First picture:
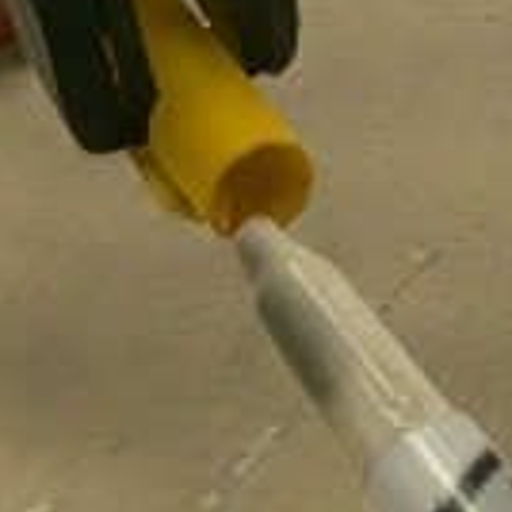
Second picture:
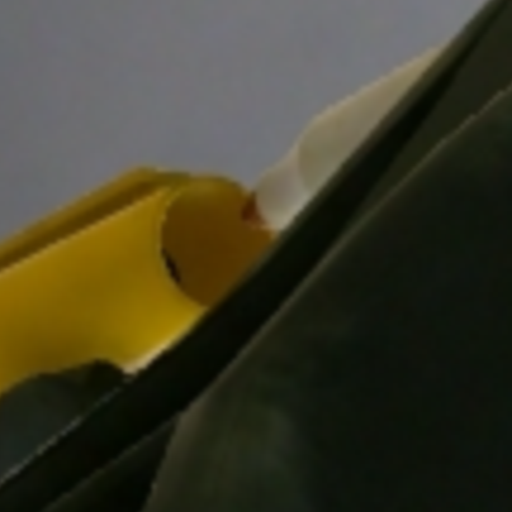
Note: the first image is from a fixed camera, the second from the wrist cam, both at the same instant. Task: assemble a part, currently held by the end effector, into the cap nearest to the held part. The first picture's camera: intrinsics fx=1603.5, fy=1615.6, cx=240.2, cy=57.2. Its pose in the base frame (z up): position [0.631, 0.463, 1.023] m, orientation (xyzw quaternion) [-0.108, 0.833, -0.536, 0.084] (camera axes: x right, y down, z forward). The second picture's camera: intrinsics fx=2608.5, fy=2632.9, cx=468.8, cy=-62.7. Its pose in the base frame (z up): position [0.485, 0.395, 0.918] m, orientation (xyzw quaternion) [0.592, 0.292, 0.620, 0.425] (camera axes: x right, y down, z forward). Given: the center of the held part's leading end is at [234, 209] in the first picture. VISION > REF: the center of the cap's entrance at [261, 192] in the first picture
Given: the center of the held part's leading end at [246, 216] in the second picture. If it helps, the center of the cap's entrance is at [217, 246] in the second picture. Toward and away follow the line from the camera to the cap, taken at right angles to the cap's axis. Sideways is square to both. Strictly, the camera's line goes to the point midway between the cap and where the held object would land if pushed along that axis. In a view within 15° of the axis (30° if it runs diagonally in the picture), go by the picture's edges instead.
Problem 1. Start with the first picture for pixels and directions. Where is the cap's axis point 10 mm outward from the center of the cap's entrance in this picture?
[309, 255]
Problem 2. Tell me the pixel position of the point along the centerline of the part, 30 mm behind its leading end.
[395, 430]
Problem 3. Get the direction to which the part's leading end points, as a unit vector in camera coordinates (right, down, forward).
[-0.40, -0.46, 0.79]
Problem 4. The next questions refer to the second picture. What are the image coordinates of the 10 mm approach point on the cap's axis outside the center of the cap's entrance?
[290, 209]
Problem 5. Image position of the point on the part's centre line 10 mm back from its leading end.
[321, 178]
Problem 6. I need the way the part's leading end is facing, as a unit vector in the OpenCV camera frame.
[-0.58, 0.34, 0.74]
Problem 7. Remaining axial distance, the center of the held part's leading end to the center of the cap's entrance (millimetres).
0.8 mm
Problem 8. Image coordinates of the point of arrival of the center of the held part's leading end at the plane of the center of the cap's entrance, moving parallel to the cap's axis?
[240, 219]
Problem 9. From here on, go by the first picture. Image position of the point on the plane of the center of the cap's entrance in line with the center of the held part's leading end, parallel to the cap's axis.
[230, 204]
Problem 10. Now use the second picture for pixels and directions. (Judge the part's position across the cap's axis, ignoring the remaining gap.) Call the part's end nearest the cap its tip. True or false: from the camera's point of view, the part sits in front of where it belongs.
False
